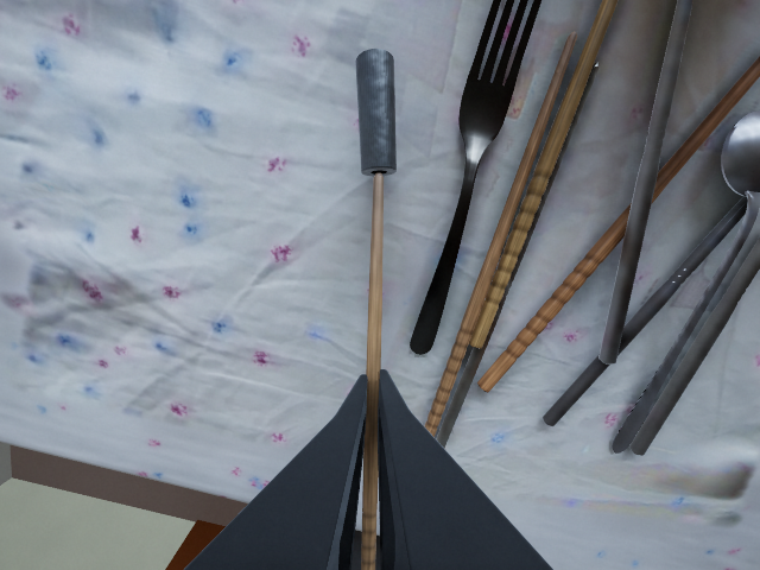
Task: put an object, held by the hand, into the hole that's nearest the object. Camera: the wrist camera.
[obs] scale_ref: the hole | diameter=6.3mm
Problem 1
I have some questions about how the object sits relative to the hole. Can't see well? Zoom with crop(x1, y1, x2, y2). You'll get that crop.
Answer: crop(320, 140, 440, 260)
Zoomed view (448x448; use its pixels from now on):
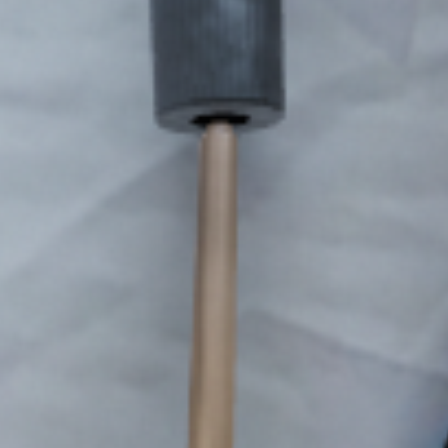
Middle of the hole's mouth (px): (220, 120)
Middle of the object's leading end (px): (219, 126)
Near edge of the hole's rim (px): (219, 112)
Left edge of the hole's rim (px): (189, 121)
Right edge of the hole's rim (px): (250, 119)
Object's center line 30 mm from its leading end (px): (211, 428)
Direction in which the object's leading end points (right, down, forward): [0.03, -0.99, -0.16]
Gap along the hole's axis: 1 mm
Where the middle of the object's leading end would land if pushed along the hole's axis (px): (218, 110)
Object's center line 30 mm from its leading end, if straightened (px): (230, 427)
